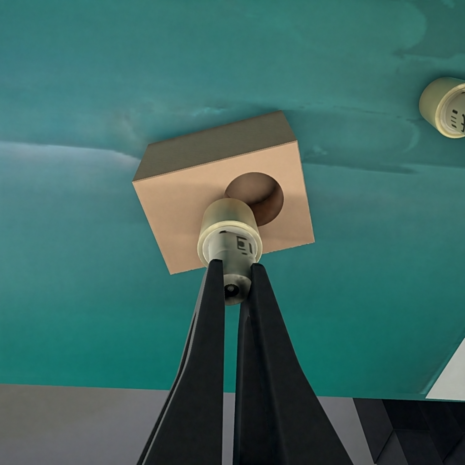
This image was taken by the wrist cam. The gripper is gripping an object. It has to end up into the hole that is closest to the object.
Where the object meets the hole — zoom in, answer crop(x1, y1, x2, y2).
crop(110, 140, 300, 330)
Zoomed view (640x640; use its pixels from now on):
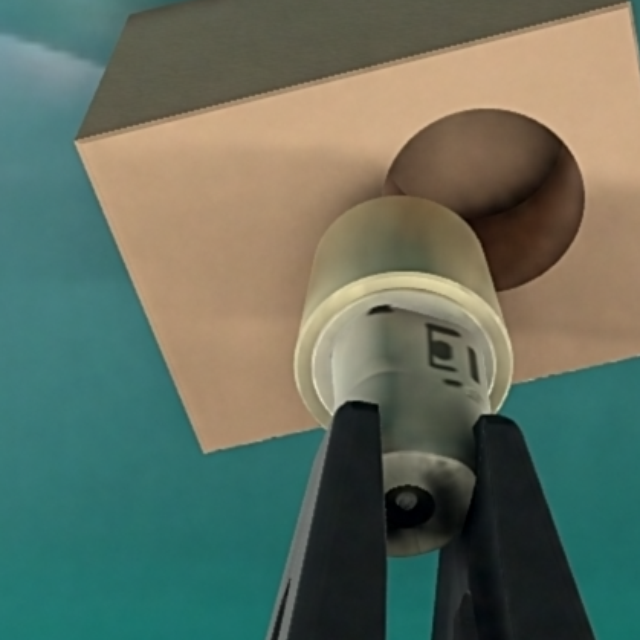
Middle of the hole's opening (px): [483, 204]
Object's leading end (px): [399, 273]
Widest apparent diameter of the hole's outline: 204 px
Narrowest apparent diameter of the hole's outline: 183 px
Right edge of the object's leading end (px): [488, 263]
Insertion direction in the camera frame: [-0.03, -0.52, 0.85]
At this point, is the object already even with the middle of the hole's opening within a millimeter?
No
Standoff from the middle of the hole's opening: 6.6 mm
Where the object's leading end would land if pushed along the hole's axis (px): [398, 245]
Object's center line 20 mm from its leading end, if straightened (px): [404, 370]
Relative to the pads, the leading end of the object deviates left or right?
Right
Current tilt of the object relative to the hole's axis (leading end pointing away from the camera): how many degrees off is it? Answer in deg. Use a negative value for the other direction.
-1
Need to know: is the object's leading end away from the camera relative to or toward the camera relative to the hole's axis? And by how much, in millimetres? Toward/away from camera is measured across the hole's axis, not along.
Away, 4.1 mm
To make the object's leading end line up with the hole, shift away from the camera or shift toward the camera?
Toward
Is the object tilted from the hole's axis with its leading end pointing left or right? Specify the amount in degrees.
0°
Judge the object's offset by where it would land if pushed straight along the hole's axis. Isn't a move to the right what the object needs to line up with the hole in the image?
Yes
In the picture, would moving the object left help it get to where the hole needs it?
No
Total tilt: 1°
